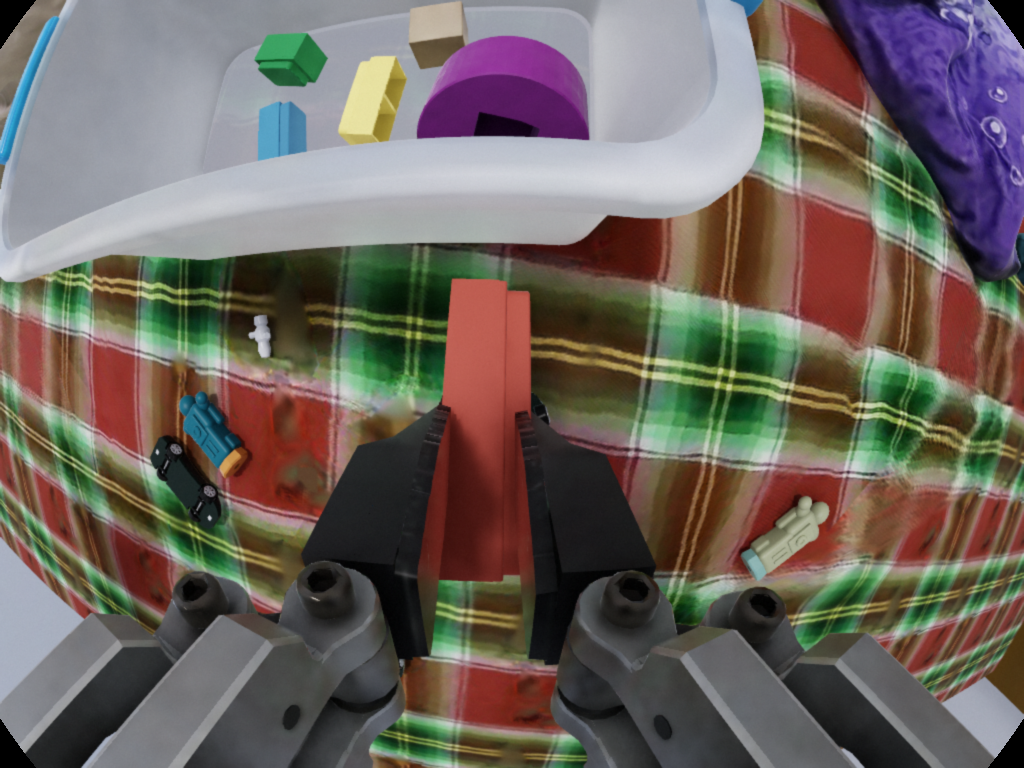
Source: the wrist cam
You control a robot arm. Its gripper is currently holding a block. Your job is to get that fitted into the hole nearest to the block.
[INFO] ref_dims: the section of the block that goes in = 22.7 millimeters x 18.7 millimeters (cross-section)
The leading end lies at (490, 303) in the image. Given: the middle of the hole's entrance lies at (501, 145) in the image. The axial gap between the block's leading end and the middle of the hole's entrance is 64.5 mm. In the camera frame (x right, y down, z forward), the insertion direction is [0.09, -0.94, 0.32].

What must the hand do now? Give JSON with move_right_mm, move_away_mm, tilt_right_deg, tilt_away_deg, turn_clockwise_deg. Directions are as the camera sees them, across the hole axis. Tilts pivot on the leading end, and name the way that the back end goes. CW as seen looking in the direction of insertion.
{"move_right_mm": -3.5, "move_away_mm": 0.3, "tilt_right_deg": -4, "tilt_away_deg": 2, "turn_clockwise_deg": 11}
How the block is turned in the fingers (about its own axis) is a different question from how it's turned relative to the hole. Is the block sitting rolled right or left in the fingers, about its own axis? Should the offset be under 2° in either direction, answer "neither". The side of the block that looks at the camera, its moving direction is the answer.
neither
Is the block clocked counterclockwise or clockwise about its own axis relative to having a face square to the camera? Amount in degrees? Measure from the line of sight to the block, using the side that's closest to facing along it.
1° counterclockwise
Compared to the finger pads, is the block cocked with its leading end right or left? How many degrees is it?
0°
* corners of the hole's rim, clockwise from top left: (478, 111), (541, 126), (522, 175), (466, 164)
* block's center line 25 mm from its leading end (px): (487, 395)
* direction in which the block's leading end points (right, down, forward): [0.01, -0.94, 0.34]
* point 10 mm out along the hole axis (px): (498, 163)
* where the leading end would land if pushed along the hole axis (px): (512, 146)
